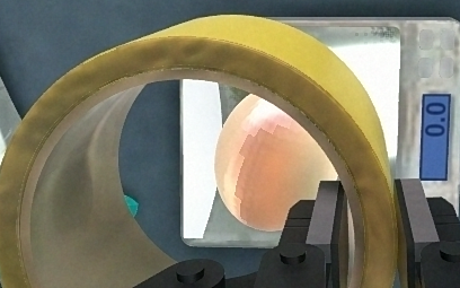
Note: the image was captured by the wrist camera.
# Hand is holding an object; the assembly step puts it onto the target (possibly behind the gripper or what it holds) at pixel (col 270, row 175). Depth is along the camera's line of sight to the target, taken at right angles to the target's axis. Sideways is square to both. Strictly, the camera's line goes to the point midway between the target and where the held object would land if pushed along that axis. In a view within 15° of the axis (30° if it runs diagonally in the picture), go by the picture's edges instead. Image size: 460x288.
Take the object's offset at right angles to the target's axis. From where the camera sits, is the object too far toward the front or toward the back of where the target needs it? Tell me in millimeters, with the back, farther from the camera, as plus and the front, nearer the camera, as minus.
-2.8 mm
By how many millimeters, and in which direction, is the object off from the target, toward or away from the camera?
2.8 mm toward the camera
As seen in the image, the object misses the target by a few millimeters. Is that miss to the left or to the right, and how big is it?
To the left, 12.2 mm
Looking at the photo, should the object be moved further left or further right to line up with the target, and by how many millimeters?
Further right, 12.2 mm
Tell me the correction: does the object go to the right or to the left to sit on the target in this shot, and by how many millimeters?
To the right, 12.2 millimeters
